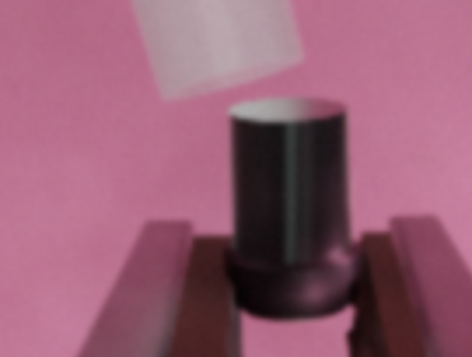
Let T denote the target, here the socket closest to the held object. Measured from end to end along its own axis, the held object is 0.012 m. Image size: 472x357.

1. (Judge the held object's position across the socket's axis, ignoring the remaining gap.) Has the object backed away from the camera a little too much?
No
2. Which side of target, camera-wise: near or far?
Near.
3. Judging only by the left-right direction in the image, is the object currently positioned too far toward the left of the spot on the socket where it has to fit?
No
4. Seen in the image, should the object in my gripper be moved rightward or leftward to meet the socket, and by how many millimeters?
Leftward, 3 mm
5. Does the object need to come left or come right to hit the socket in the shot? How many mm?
Left, 3 mm
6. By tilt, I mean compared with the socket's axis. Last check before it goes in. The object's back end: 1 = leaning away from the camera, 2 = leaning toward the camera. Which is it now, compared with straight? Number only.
1
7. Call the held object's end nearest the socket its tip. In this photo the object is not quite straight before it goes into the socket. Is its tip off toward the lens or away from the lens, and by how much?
Toward the lens, 4°
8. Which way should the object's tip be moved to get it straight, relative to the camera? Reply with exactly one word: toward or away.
away
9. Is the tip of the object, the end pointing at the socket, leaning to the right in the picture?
Yes
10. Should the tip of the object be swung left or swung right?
It should be swung left.
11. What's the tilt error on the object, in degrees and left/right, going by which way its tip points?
13° right
